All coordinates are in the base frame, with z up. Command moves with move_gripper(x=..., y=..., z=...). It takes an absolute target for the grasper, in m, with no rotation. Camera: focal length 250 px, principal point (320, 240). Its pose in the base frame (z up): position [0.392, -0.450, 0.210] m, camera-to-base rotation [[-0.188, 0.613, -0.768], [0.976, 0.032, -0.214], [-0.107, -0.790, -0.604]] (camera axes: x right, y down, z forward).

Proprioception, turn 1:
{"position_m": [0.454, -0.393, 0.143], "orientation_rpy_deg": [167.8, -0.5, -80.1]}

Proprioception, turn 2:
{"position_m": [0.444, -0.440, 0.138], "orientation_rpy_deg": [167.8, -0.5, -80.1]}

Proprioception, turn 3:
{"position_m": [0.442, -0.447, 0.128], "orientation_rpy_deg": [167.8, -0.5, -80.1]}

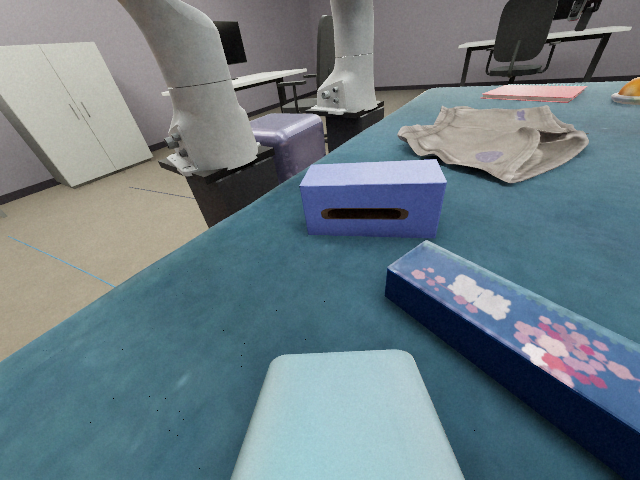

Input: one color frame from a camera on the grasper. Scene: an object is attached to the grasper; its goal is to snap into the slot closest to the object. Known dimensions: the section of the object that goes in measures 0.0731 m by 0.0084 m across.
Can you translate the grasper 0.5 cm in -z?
move_gripper(x=0.442, y=-0.447, z=0.123)
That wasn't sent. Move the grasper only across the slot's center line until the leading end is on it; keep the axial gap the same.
move_gripper(x=0.442, y=-0.444, z=0.113)
